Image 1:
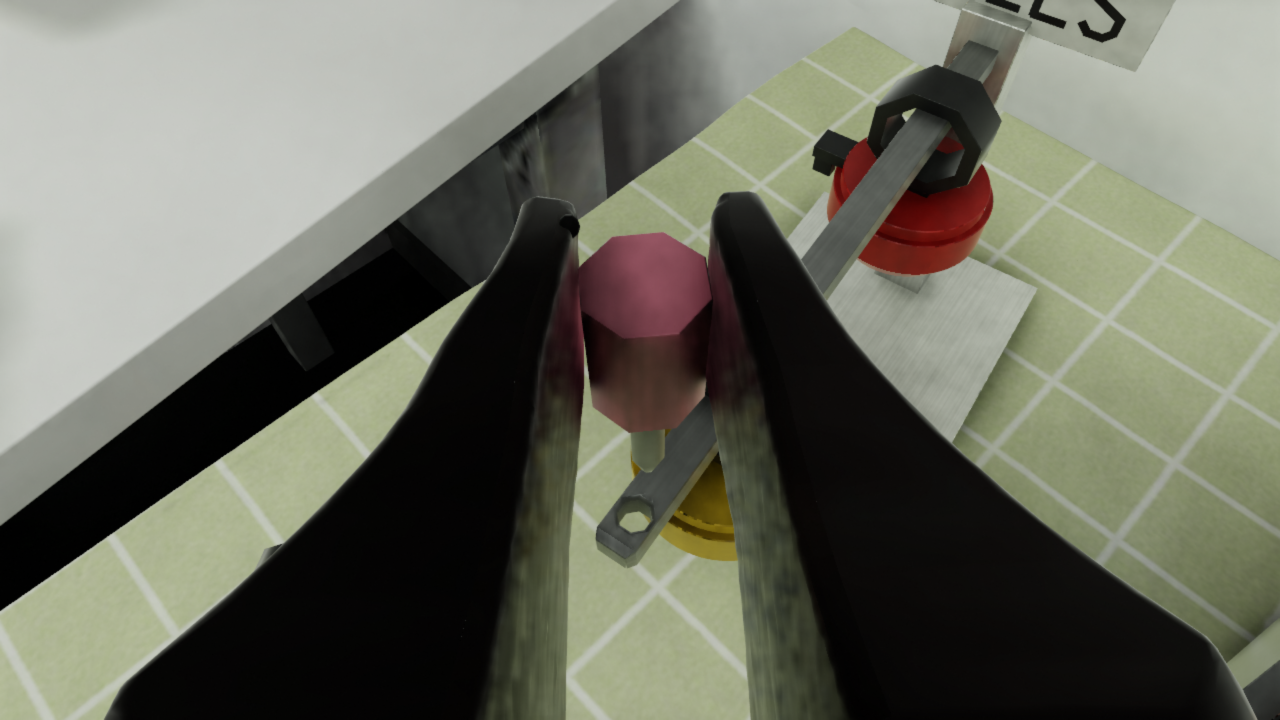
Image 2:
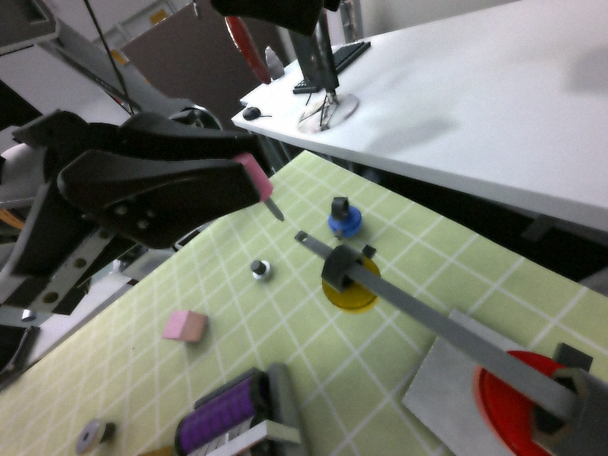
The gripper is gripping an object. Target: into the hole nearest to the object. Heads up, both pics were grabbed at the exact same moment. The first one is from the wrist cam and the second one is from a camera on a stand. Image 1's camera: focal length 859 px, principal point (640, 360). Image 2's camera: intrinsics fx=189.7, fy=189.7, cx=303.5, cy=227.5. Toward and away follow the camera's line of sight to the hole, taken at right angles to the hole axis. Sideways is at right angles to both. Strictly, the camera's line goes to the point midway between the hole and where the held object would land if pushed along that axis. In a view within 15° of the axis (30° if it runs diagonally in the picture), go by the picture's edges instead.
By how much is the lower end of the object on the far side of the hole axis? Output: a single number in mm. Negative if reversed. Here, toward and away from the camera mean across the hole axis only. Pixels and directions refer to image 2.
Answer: 0.0
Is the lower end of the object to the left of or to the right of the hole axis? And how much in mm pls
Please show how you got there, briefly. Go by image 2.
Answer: Leading end at (283, 220), hole at (303, 237)
Gap along the axis ≈ 26.6 mm
Pushed straight in, it lands at (298, 240)
Its miss has a component of 5.5 px to the left
Scale that way ≈ 1.29 px/mm
Offset = 5.5 / 1.29 = 4.3 mm
Answer: 4.3 mm left
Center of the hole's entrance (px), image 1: (634, 514)
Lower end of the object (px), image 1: (648, 466)
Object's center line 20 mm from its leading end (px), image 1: (646, 404)
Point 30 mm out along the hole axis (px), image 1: (630, 438)
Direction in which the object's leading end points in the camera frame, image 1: [0.02, 0.54, 0.84]
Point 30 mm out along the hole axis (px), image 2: (285, 213)
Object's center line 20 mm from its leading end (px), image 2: (267, 200)
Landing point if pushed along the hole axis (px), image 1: (649, 530)
